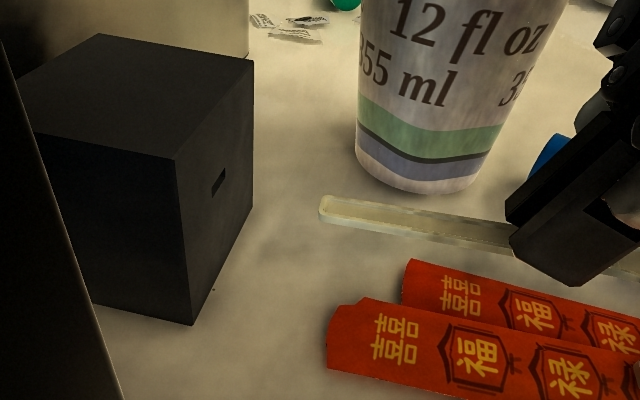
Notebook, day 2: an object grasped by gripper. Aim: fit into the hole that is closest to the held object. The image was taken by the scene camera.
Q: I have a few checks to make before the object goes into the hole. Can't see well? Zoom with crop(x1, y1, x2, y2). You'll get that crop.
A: crop(120, 80, 440, 400)
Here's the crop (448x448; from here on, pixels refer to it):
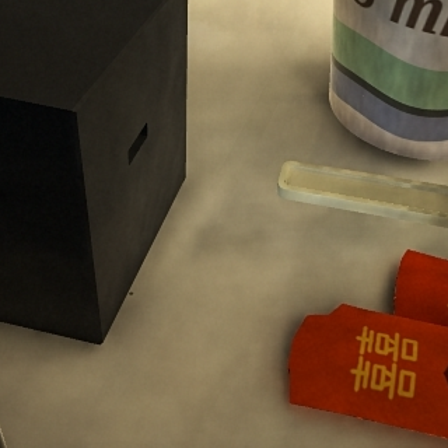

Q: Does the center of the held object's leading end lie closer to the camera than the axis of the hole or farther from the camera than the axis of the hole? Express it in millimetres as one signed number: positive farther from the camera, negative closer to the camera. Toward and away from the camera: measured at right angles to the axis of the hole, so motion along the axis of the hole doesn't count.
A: -1.2

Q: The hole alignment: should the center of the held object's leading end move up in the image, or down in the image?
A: up
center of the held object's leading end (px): [279, 178]
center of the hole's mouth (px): [138, 143]
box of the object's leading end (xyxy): [275, 158, 284, 198]
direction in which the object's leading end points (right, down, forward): [-0.98, -0.17, 0.08]
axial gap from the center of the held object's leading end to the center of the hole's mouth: 31.9 mm
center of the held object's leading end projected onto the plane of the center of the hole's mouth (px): [135, 148]
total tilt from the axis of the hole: 2 degrees
